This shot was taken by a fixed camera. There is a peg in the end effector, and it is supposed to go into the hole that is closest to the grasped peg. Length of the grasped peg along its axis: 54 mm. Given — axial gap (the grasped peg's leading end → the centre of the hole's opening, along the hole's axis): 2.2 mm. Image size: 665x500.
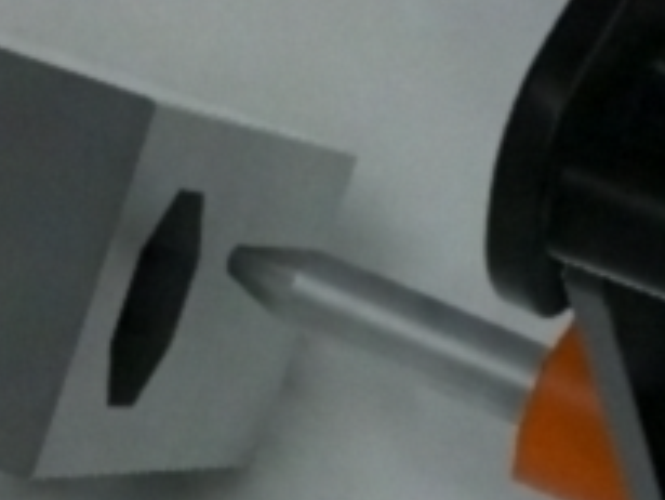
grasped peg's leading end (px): (231, 257)
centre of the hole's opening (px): (155, 299)
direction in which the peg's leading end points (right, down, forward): [-0.86, -0.39, 0.32]
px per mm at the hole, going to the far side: 3.6
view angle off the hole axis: 75 degrees
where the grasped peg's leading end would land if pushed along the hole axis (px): (203, 248)
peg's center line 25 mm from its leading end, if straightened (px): (552, 369)
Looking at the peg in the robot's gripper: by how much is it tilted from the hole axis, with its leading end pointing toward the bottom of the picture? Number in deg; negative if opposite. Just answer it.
-4
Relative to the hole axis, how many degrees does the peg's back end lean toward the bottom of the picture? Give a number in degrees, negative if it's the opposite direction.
4
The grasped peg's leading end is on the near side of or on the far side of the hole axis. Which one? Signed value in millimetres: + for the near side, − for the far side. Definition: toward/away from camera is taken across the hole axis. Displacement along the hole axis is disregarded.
-8
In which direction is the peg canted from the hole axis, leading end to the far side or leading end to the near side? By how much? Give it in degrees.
far side, 4 degrees
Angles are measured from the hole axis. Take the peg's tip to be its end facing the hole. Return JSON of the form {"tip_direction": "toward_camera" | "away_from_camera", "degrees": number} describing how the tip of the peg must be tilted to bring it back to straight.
{"tip_direction": "toward_camera", "degrees": 4}
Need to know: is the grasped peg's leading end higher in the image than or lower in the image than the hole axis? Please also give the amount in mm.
higher, 5 mm
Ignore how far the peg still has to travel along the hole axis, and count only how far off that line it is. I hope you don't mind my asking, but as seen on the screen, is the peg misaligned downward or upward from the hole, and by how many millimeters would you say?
Upward, 5 mm
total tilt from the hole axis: 5 degrees
